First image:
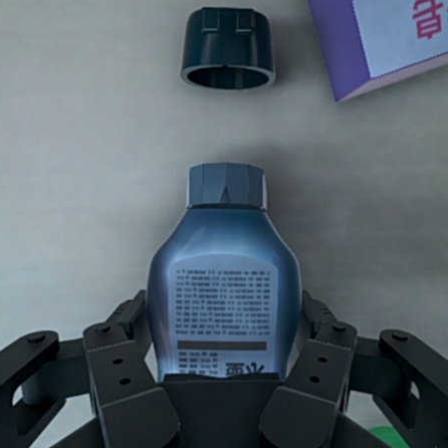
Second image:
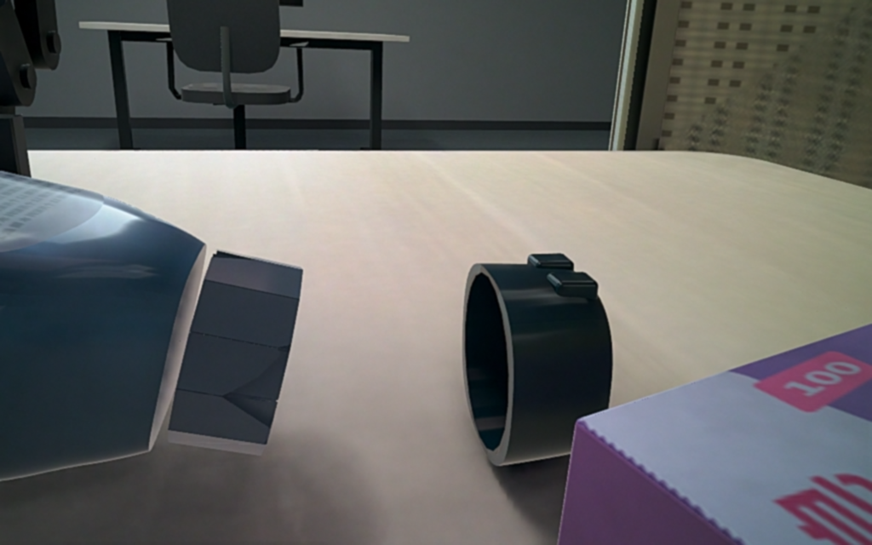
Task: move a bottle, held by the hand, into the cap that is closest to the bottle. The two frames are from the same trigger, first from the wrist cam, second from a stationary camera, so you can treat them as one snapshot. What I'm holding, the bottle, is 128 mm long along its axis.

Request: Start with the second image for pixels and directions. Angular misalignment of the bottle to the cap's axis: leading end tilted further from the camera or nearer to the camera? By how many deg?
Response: further, 7°
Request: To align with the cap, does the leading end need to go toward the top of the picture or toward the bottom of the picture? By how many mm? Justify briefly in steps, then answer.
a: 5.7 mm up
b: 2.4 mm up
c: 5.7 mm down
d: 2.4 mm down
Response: Leading end at [282, 358], cap at [484, 360]
Gap along the axis ≈ 38.7 mm
Pushed straight in, it lands at [484, 348]
Its miss has a component of 12.4 px toward the top of the picture
Scale that way ≈ 5.13 px/mm
Offset = 12.4 / 5.13 = 2.4 mm
Answer: d
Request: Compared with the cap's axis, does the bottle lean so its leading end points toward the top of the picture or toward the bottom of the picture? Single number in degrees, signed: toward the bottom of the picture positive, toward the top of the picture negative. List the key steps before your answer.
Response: Leading end at [282, 358]
30 mm back along its center line: [111, 325]
If it were straight, that would be at [109, 367]
The difference has a component of 41.2 px toward the top of the picture
At about 5.69 px/mm, that's 41.2 / 5.69 = 7.2 mm
Its tail end leans asin(7.2 / 30) = 14° that way, so its leading end points toward the bottom of the picture
Answer: +14
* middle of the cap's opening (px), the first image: [228, 79]
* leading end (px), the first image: [226, 173]
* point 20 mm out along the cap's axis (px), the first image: [227, 129]
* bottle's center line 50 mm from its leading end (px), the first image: [224, 286]
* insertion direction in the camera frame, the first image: [0.02, -0.97, -0.24]
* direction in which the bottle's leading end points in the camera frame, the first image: [0.02, -1.00, 0.02]
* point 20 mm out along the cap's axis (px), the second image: [382, 366]
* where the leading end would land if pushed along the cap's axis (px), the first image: [227, 77]
